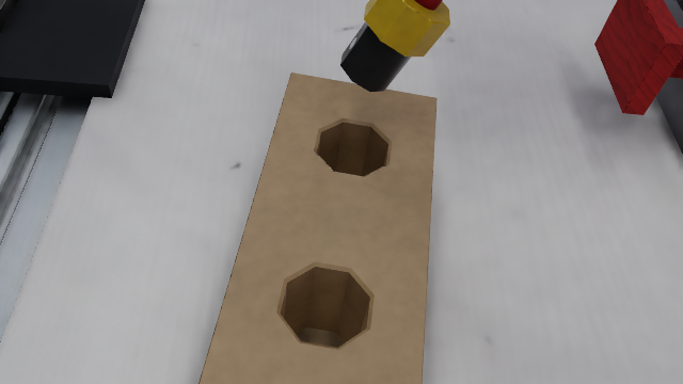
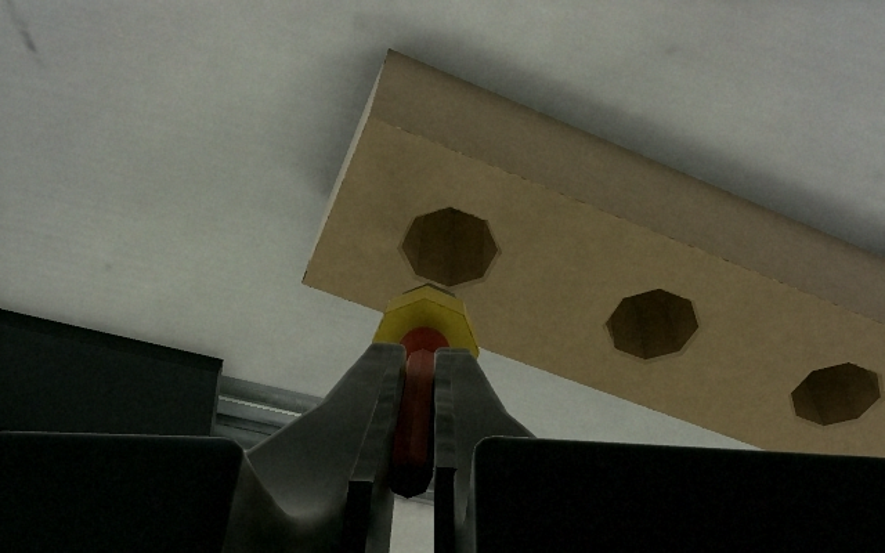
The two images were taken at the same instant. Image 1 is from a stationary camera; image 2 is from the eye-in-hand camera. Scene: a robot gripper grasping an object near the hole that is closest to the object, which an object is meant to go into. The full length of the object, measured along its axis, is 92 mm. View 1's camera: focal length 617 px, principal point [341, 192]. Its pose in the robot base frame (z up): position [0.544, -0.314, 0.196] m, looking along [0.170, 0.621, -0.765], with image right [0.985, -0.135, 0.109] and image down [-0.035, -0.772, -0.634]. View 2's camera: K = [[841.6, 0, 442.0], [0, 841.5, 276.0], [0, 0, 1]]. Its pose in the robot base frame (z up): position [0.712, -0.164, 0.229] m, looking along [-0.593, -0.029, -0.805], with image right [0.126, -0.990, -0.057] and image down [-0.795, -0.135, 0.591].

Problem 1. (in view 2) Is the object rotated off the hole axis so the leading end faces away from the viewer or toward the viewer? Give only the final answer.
Away
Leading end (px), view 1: [362, 73]
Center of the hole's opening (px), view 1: [353, 146]
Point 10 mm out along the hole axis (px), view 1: [357, 125]
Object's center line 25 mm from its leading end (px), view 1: [410, 10]
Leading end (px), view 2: [428, 317]
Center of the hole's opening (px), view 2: [449, 250]
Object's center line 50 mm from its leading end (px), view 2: [420, 382]
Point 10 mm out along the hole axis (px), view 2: [447, 272]
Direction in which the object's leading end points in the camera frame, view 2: [0.01, -0.19, 0.98]
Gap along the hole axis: 29.1 mm
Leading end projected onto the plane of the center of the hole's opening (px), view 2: [435, 249]
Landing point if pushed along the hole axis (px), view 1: [351, 138]
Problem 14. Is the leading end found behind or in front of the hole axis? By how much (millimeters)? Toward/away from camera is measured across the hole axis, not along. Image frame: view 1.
Behind, 3.4 mm
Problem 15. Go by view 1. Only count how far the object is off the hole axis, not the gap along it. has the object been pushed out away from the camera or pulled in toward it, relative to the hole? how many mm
pushed out away from the camera, 3.4 mm
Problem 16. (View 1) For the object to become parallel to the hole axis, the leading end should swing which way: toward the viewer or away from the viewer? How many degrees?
Away, 8 deg
